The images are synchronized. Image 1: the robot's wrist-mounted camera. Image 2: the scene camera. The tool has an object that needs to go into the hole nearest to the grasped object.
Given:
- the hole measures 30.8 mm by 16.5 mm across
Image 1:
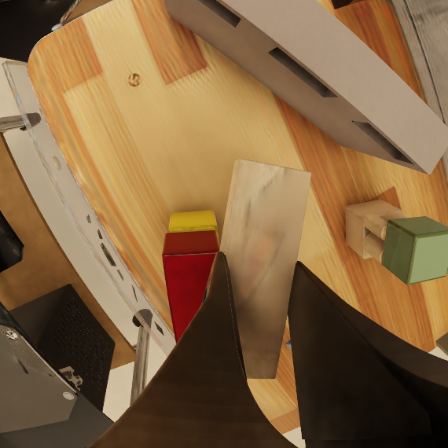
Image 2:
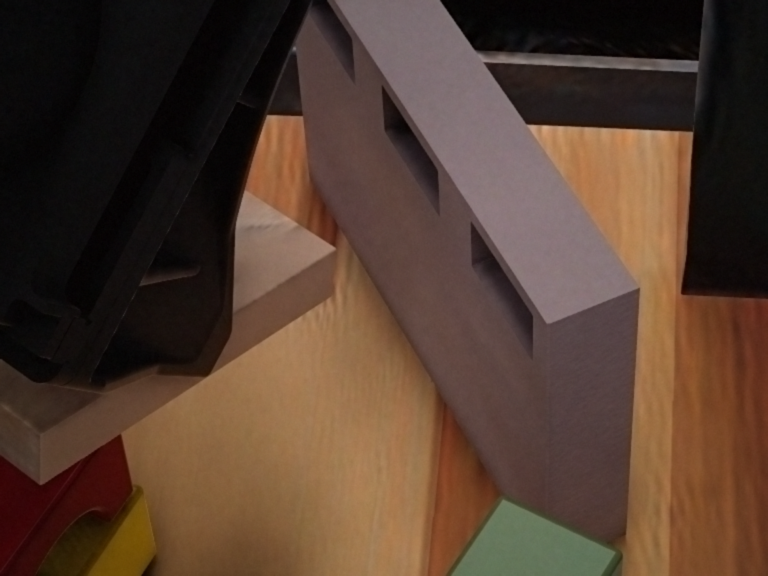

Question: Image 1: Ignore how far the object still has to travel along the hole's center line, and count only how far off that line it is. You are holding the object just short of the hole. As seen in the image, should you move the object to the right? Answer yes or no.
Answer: No

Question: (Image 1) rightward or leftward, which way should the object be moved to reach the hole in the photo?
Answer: leftward

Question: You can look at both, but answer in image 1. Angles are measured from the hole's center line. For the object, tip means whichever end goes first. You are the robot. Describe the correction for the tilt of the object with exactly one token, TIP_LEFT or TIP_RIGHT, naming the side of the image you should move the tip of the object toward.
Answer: TIP_RIGHT

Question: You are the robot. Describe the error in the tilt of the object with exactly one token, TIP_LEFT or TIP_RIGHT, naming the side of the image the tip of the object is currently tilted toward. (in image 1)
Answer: TIP_LEFT

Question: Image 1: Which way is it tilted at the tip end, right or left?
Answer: left

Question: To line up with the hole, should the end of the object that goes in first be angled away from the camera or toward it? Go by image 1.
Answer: toward

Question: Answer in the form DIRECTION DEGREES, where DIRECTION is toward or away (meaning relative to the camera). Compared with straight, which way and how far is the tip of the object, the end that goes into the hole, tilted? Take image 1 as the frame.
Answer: away 8

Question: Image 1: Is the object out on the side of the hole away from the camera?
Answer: Yes
